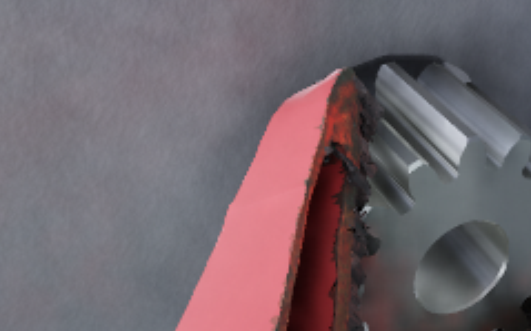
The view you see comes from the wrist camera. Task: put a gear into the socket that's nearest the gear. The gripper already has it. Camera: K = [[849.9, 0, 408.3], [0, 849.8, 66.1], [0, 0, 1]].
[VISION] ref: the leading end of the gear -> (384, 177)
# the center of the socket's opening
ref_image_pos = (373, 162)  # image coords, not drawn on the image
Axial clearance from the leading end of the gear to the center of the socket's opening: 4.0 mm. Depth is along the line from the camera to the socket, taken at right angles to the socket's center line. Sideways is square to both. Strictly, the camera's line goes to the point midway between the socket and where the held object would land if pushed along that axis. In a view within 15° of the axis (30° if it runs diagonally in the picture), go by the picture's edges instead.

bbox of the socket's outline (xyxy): [250, 54, 482, 258]
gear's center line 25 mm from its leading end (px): (462, 266)
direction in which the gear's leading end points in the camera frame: [-0.46, -0.40, 0.79]
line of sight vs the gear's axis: 42.0°
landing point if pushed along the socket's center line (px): (373, 162)
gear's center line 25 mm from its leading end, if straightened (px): (461, 285)
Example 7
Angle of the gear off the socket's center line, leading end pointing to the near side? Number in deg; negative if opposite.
-8.1
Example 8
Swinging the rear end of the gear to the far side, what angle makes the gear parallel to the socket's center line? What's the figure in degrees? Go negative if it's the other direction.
8.1
